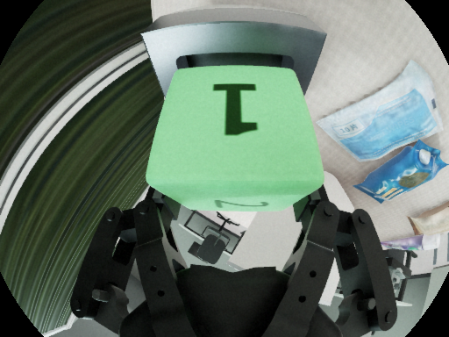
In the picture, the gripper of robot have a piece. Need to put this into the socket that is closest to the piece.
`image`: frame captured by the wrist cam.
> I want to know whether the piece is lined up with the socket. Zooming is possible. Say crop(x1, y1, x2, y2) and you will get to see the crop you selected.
crop(80, 0, 360, 280)
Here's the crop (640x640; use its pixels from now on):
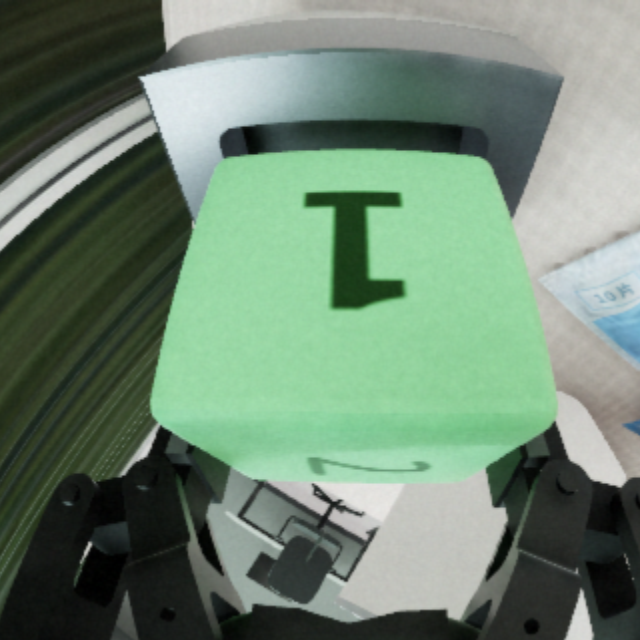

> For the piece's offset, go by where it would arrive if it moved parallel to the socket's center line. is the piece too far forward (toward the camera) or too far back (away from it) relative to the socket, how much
too far back, 3.1 mm
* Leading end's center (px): [357, 238]
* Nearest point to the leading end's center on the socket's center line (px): [358, 230]

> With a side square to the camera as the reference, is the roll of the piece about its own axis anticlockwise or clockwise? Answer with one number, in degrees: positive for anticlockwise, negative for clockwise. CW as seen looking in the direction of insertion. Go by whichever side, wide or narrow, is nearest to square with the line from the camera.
-1
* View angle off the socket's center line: 42°
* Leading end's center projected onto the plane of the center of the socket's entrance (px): [356, 227]

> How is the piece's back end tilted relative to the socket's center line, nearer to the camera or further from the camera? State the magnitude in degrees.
Further, 2°

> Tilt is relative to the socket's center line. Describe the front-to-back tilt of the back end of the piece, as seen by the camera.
Leaning away from the camera
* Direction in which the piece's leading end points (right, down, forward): [0.03, -0.93, 0.37]
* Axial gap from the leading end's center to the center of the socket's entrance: 5.1 mm
